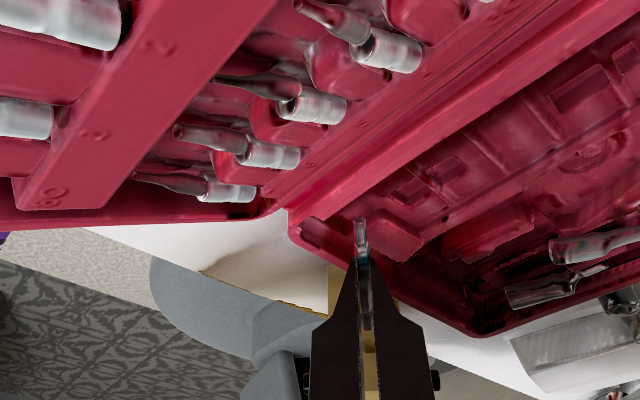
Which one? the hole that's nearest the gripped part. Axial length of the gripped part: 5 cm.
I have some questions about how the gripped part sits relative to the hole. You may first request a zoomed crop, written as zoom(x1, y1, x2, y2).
zoom(330, 280, 440, 390)
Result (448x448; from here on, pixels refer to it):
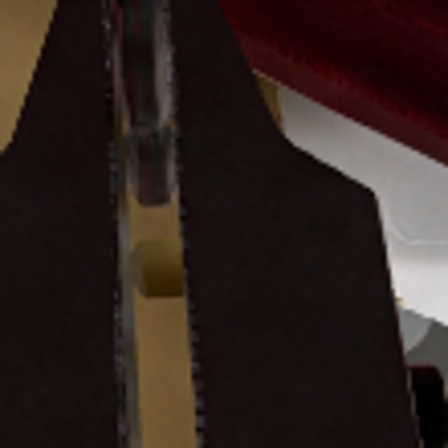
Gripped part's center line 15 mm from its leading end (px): (147, 75)
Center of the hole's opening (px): (161, 268)
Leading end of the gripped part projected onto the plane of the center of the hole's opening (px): (162, 272)
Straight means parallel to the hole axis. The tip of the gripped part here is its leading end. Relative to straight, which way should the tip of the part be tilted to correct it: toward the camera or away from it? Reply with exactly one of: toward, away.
away
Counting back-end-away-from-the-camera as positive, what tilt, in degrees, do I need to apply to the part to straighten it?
-14 degrees
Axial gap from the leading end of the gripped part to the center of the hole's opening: 18 mm
